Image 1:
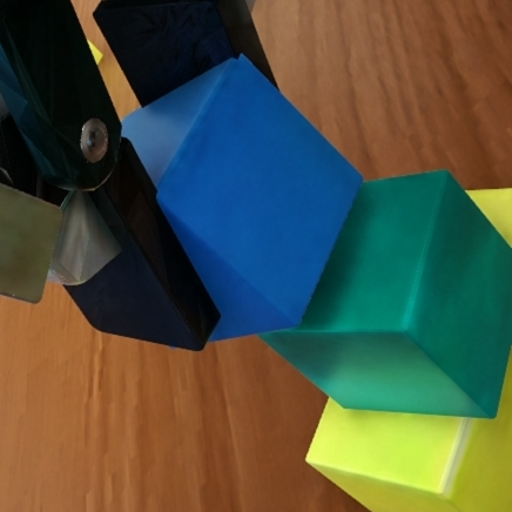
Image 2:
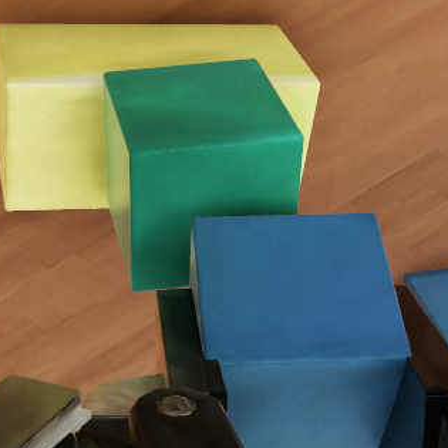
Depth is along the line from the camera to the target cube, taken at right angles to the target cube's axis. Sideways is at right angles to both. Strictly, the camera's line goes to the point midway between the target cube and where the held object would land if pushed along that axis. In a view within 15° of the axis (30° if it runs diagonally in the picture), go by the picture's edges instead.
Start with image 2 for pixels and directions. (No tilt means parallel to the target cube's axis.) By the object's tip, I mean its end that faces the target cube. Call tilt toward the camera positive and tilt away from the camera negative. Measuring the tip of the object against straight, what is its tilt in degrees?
+7°
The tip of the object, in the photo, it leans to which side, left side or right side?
right
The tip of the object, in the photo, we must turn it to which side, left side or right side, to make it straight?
left
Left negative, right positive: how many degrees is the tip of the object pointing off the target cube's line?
12°
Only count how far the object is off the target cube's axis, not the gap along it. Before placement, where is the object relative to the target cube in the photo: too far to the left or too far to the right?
It's too far to the right.
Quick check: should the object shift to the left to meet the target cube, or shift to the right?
It should shift to the left.
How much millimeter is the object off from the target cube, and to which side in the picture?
5.1 mm to the right
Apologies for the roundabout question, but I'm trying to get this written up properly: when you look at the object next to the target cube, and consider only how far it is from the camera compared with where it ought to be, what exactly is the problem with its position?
It's too far from the camera
